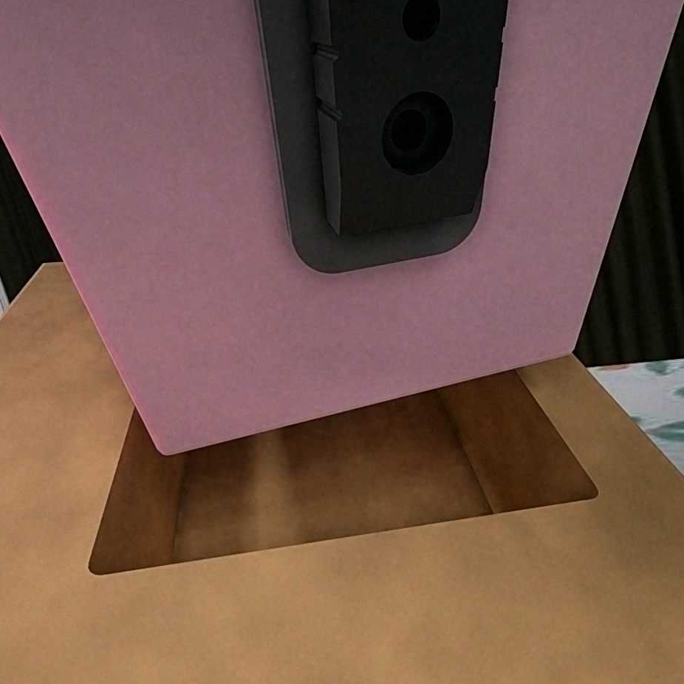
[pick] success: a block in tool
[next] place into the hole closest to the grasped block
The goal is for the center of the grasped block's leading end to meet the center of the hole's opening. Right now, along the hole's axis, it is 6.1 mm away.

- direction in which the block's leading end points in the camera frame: [0.08, 0.78, 0.62]
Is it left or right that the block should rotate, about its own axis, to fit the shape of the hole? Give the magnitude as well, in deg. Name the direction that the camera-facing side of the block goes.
6 degrees left
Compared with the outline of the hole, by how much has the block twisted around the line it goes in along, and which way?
Anticlockwise, 6°.
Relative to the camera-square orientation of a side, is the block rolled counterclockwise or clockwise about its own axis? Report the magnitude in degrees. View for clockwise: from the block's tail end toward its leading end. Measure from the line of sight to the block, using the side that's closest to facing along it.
11 degrees counterclockwise
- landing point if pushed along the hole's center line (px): (333, 322)
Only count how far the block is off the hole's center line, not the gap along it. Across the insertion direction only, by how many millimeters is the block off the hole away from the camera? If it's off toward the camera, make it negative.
+17 mm
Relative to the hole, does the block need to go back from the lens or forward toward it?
Forward toward the lens, 17 mm.
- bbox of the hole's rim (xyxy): [84, 272, 613, 575]
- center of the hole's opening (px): (330, 369)
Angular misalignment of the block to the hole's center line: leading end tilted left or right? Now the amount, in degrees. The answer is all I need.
5 degrees right
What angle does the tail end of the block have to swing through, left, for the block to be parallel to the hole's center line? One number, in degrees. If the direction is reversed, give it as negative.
-5
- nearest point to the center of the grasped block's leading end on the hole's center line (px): (330, 344)
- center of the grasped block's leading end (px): (332, 298)
